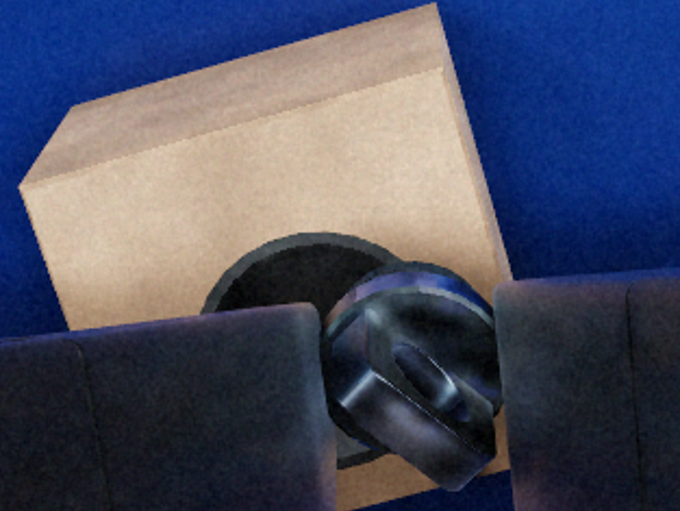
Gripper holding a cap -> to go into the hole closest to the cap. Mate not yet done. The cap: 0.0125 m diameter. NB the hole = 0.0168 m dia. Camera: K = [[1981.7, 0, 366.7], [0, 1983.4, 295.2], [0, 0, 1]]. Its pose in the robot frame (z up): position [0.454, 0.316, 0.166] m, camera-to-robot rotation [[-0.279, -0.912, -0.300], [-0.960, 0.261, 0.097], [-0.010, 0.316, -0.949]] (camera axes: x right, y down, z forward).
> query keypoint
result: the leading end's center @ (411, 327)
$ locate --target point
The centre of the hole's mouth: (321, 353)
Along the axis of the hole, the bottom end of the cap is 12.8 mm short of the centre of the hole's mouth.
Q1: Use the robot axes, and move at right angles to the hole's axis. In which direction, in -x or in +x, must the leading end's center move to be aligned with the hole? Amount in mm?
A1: -x, 4.5 mm

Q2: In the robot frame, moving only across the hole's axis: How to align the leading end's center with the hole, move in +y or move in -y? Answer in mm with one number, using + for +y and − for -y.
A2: +8.0

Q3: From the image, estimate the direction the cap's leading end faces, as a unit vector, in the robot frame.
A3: [0.16, -0.04, -0.99]

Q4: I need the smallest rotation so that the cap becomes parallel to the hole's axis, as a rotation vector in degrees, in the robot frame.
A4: [2, 9, 0]

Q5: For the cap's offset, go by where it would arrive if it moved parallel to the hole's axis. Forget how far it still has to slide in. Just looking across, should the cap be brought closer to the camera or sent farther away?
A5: farther away

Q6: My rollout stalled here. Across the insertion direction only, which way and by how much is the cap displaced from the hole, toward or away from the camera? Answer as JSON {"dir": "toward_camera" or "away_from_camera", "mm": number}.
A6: {"dir": "toward_camera", "mm": 6.8}

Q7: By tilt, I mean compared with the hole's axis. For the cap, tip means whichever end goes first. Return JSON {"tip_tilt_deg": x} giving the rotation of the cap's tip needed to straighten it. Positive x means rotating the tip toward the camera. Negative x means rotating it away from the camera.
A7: {"tip_tilt_deg": -9.7}

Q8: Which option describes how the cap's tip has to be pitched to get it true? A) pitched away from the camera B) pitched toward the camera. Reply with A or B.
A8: A
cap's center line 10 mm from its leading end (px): (414, 405)
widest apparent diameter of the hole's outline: 228 px
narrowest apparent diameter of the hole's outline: 213 px
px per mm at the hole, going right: 13.6
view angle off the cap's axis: 29.0°
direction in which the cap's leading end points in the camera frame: [0.00, -0.47, 0.88]
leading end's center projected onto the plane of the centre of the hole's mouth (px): (409, 268)
